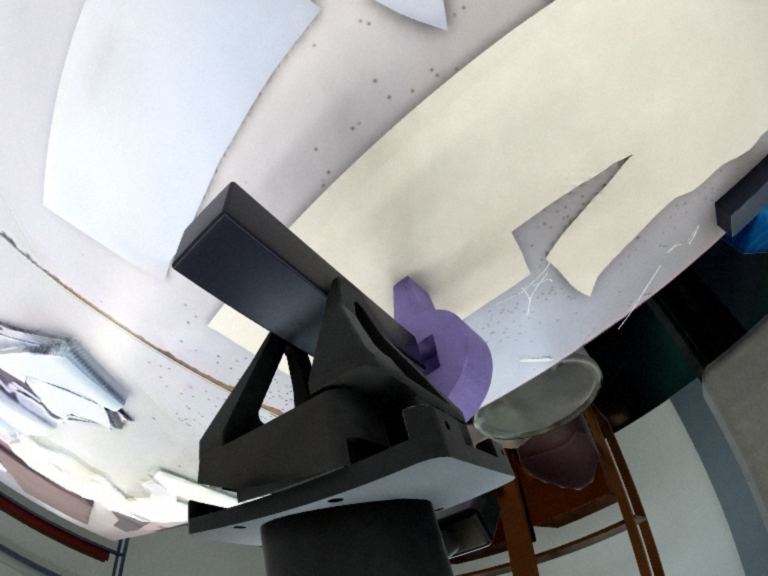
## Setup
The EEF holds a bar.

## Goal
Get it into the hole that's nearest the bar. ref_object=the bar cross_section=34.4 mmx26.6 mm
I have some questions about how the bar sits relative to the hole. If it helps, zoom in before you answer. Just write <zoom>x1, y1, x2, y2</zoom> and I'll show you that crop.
<zoom>170, 250, 450, 530</zoom>
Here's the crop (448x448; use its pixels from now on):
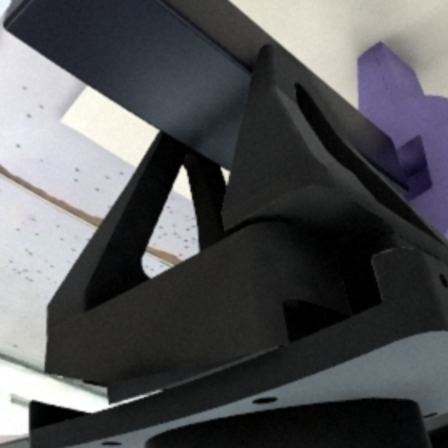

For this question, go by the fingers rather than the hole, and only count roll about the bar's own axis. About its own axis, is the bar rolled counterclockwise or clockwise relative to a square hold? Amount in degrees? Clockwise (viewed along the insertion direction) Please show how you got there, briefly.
Across its leading end, its midline runs from [330, 205] to [402, 164]
Square in the fingers, that would run from [330, 205] to [402, 164]
So it's rolled about 0°
So: 0°

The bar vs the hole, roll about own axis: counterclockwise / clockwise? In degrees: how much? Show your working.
Across its leading end, its midline runs from [330, 205] to [402, 164]
Matched to the hole, that would run from [329, 203] to [402, 166]
So it's rolled about 3° counterclockwise
So: 3° counterclockwise

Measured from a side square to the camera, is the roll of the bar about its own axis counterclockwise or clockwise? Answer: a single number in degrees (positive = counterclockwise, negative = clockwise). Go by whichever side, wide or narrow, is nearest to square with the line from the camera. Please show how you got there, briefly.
Across its leading end, its midline runs from [330, 205] to [402, 164]
Square to the camera, that would run from [340, 221] to [390, 149]
So it's rolled about 32° clockwise
So: -32

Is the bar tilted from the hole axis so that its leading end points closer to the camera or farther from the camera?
Farther

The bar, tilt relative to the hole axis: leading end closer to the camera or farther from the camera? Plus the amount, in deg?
13° farther

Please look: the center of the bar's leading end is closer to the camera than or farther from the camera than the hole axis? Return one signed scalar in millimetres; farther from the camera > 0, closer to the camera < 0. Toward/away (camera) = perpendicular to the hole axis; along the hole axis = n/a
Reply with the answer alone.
3.8

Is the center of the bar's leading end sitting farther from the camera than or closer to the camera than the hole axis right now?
Farther
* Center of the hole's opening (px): [390, 182]
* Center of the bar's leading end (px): [365, 185]
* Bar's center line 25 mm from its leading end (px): [328, 160]
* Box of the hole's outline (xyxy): [353, 133, 432, 231]
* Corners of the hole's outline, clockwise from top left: [353, 177], [420, 133], [432, 187], [359, 231]
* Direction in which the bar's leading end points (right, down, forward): [0.56, 0.51, 0.65]
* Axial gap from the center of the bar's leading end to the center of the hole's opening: 6.5 mm
